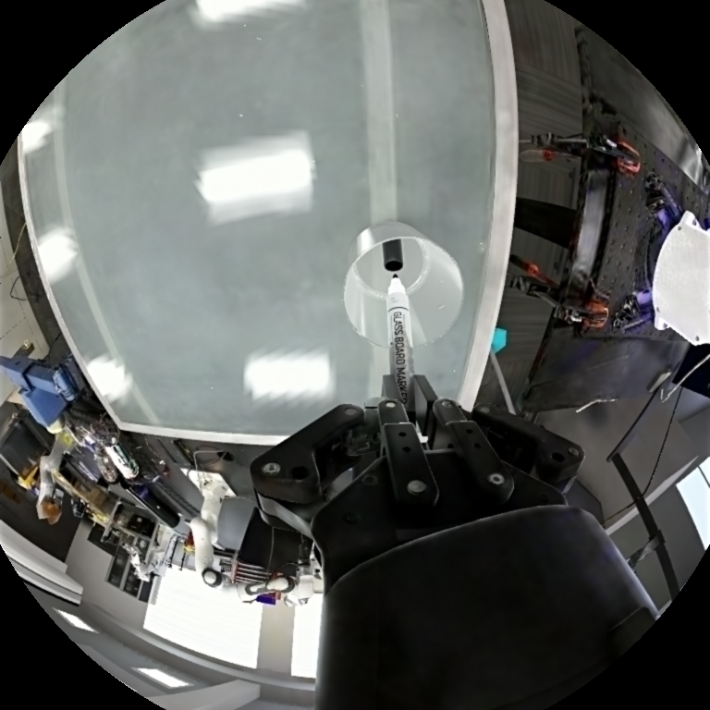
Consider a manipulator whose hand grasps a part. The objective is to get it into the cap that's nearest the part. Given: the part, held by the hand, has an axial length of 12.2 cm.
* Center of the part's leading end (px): (395, 274)
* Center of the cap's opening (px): (393, 265)
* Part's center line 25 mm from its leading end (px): (397, 299)
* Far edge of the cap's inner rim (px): (394, 270)
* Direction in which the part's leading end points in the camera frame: [0.02, -0.90, 0.43]
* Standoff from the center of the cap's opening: 7.2 mm
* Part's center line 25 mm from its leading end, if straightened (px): (397, 301)
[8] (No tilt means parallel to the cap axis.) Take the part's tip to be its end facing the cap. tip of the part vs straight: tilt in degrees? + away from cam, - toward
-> +6°
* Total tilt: 6°
